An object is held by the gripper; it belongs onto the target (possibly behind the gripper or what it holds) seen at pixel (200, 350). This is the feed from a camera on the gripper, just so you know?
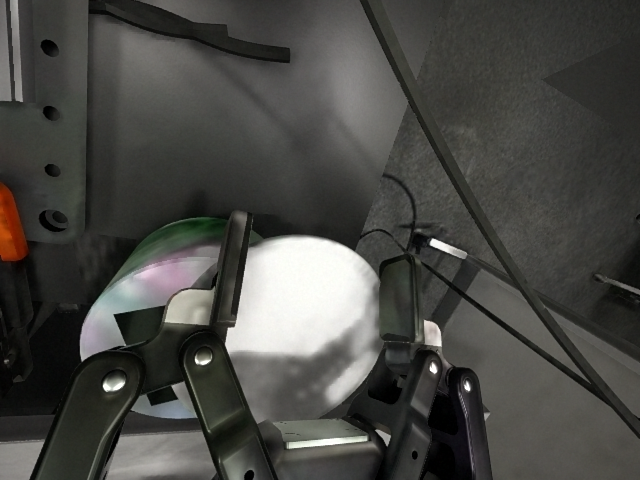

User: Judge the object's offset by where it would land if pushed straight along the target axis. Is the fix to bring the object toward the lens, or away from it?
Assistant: Away from the lens, 10.0 mm.

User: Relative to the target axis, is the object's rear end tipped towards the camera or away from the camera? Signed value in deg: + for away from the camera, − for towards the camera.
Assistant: -5.6

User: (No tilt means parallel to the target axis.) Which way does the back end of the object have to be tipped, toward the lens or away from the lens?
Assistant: Away from the lens

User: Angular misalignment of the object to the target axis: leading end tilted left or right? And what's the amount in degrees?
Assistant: left, 3.4°

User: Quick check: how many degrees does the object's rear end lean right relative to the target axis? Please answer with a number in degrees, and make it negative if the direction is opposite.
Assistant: 3.4
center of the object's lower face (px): (288, 336)
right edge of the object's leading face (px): (381, 319)
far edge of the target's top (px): (208, 417)
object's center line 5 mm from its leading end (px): (291, 343)
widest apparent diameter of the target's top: 220 px
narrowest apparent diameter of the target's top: 156 px
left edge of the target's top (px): (81, 367)
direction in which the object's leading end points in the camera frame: [-0.34, -0.29, 0.90]
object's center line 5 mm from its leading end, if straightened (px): (290, 344)
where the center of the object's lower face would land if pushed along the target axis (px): (285, 322)
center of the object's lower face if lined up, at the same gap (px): (197, 367)
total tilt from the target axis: 6.6°
